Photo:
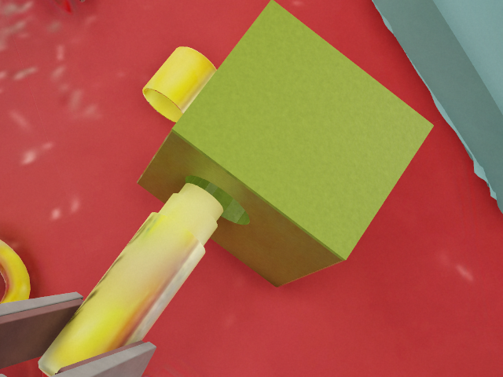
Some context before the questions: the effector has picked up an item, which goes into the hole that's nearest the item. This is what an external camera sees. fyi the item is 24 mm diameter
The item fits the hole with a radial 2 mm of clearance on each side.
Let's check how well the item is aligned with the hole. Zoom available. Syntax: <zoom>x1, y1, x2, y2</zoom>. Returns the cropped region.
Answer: <zoom>40, 40, 350, 350</zoom>
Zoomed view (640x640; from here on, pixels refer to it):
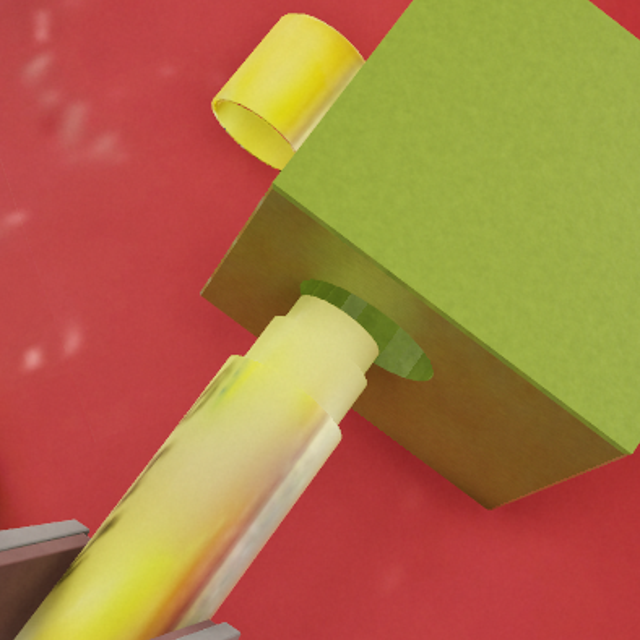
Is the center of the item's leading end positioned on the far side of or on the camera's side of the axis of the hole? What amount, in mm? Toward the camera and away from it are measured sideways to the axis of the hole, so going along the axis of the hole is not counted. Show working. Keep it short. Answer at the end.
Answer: Leading end at [339, 326], hole at [366, 331]
Gap along the axis ≈ 0.4 mm
Pushed straight in, it lands at [340, 324]
Its miss has a component of 9.7 px away from the camera
Scale that way ≈ 1.65 px/mm
Offset = 9.7 / 1.65 = 5.9 mm
Answer: 5.9 mm to the far side
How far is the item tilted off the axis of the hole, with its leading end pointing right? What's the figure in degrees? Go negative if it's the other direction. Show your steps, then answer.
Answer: Leading end at [339, 326]
50 mm back along its center line: [169, 554]
If it were straight, that would be at [170, 555]
The difference has a component of 1.9 px left
At about 5.94 px/mm, that's 1.9 / 5.94 = 0.3 mm
Its rear end leans asin(0.3 / 50) = 0° that way
Answer: 0
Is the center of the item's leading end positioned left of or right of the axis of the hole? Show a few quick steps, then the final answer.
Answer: Leading end at [339, 326], hole at [366, 331]
Gap along the axis ≈ 0.4 mm
Pushed straight in, it lands at [340, 324]
Its miss has a component of 24.6 px left
Scale that way ≈ 5.71 px/mm
Offset = 24.6 / 5.71 = 4.3 mm
Answer: Left
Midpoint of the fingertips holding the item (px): [127, 626]
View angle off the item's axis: 73°
